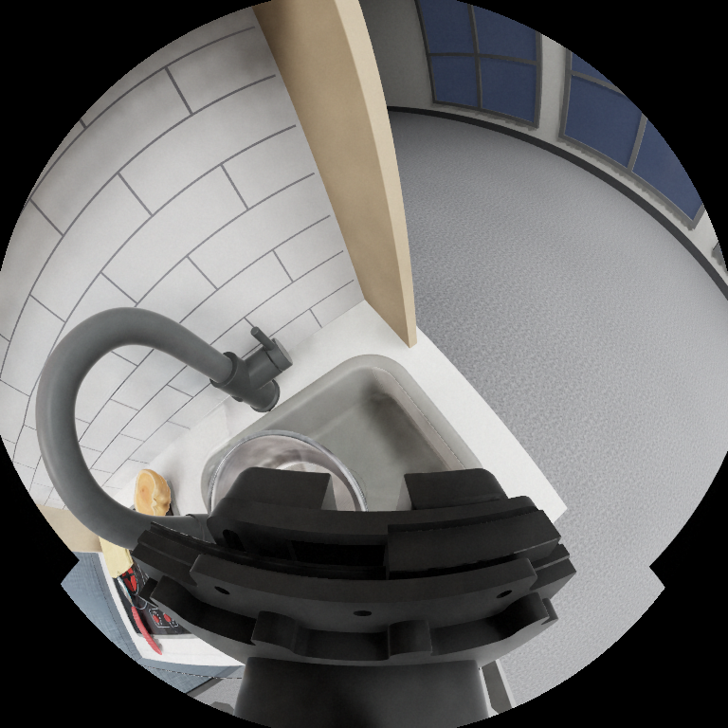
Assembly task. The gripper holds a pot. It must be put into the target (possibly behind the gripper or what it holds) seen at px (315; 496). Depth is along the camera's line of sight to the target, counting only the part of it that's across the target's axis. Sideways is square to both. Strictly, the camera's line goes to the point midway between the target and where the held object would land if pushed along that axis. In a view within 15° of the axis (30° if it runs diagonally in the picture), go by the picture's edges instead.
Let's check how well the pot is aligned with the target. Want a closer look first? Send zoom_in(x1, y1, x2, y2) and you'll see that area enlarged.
zoom_in(80, 308, 500, 728)
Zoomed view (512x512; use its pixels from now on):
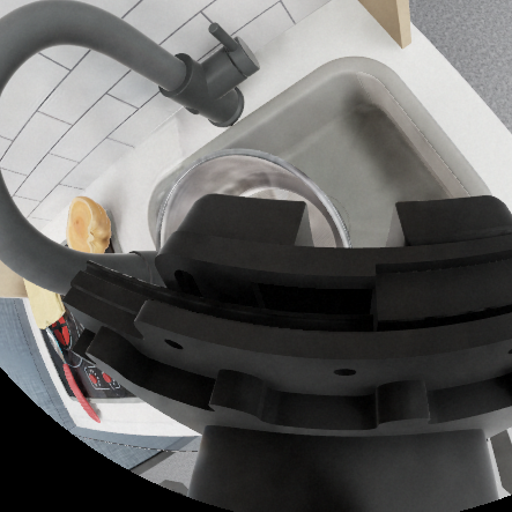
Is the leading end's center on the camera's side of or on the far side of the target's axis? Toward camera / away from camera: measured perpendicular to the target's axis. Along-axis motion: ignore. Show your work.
Leading end at (277, 248), target at (287, 229)
Gap along the axis ≈ 10.1 mm
Pushed straight in, it lands at (283, 246)
Its miss has a component of 8.2 px away from the camera
Scale that way ≈ 1.36 px/mm
Offset = 8.2 / 1.36 = 6.0 mm
=> Far side
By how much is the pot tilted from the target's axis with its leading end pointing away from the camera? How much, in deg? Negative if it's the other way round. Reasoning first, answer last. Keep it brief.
If it were straight, the pot would be seen about 25° from end-on
It's seen about 28° from end-on
Its back end leans 28 - 25 = 3° away from the camera, so its leading end points towards the camera
=> -3
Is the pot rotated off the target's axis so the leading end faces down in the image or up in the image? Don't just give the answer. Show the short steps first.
Leading end at (277, 248)
10 mm back along its center line: (270, 250)
If it were straight, that would be at (270, 249)
The difference has a component of 1.0 px down in the image
At about 1.57 px/mm, that's 1.0 / 1.57 = 0.6 mm
Its back end leans asin(0.6 / 10) = 3° that way, so its leading end points up in the image
=> Up
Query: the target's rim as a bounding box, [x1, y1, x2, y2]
[145, 50, 500, 374]
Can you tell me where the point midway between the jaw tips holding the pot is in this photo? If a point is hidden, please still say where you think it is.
(347, 257)
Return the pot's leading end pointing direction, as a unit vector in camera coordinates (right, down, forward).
[0.23, 0.35, 0.91]
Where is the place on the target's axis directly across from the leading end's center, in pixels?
(281, 230)
